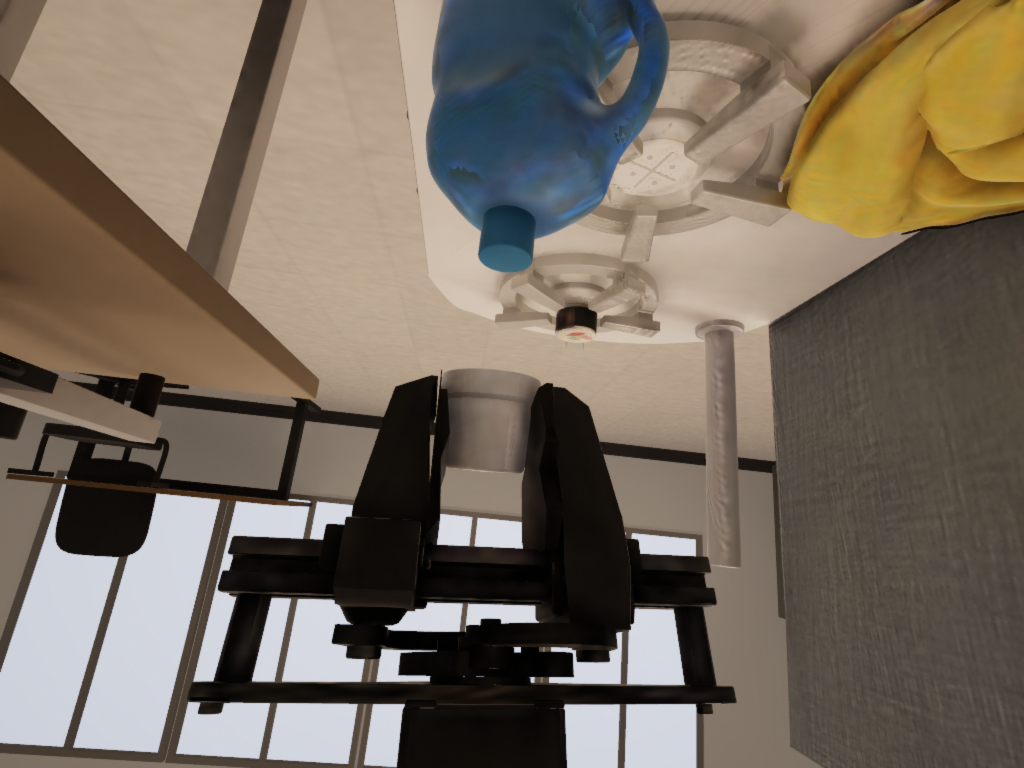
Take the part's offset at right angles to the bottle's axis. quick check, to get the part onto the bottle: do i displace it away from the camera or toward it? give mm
away from the camera, 1.9 mm
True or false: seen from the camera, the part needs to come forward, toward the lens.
False
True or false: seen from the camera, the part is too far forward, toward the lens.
True
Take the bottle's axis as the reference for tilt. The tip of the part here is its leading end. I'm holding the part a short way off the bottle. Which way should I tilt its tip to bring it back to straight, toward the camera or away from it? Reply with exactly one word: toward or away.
away
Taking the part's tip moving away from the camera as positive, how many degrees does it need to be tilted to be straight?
5°
